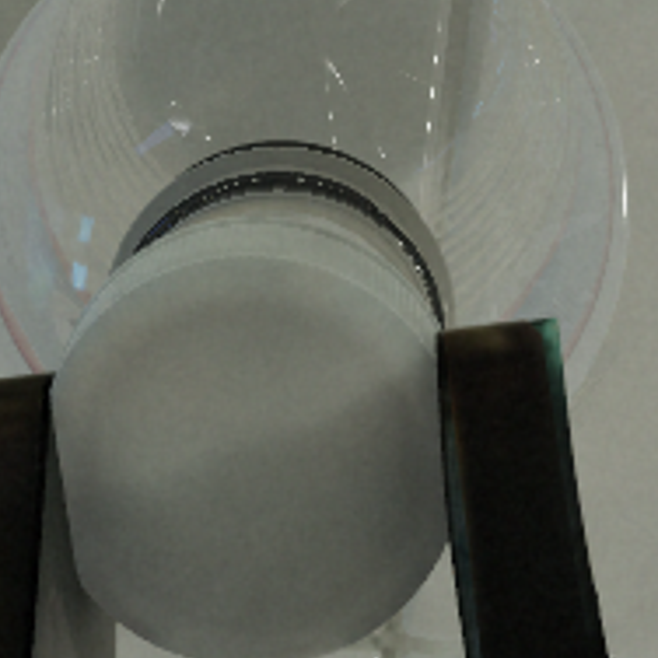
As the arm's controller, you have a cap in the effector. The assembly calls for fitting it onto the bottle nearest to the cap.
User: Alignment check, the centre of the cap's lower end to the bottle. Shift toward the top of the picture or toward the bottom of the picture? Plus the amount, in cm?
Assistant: Down, 0.3 cm
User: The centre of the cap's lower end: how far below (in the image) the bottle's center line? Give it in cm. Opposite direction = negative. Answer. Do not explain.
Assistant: -0.3
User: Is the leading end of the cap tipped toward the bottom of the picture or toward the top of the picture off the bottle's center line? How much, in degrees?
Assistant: Down, 2 degrees
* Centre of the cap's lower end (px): (258, 416)
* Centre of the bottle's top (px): (274, 355)
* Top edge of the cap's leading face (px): (257, 214)
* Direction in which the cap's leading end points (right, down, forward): [0.03, -0.19, 0.98]
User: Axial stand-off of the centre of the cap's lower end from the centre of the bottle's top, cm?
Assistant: Can't tell exactly when looking along the axis: about 1.5 to 3.5 cm. A side view would help.
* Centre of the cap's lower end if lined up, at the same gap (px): (260, 463)
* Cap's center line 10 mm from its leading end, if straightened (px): (251, 462)
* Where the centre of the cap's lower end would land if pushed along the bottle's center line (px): (272, 314)
